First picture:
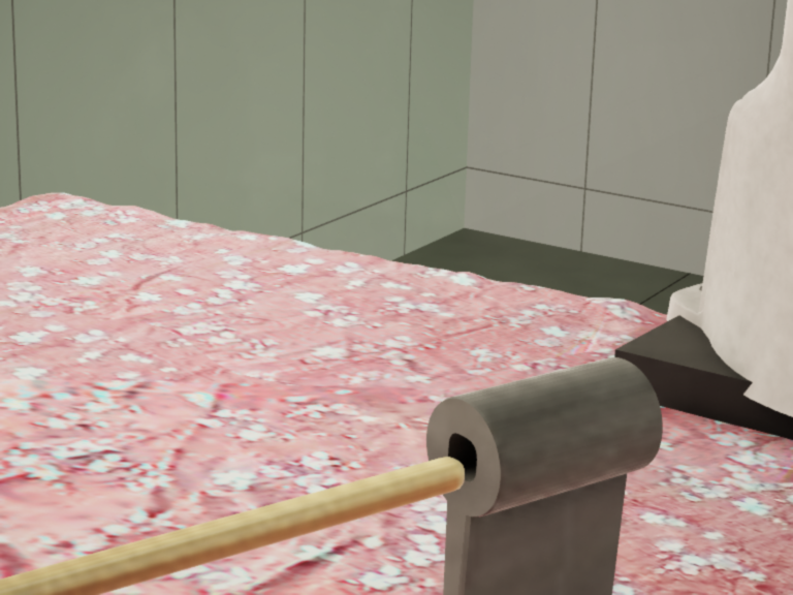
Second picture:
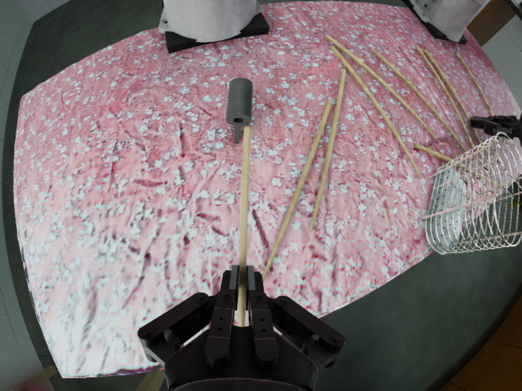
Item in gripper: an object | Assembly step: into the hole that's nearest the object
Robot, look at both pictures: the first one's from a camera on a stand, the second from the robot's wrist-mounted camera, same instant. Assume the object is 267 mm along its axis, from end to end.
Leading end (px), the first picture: (459, 470)
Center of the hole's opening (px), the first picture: (462, 457)
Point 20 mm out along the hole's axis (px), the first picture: (388, 477)
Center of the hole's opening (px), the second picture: (238, 120)
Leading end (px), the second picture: (247, 126)
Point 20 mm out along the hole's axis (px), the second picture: (237, 137)
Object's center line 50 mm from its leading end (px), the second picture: (245, 173)
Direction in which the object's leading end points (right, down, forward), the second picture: [0.02, -0.98, 0.21]
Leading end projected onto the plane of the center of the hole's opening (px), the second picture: (247, 119)
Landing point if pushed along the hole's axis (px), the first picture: (490, 462)
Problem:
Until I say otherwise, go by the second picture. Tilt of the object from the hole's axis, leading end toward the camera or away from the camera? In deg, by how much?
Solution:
0 degrees
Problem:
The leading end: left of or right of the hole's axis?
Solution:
Right
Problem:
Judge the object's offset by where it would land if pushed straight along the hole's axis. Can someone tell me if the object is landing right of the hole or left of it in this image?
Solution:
It's landing right of it.
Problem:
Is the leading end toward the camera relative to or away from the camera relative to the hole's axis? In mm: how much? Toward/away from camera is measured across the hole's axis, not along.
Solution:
Toward, 2.4 mm
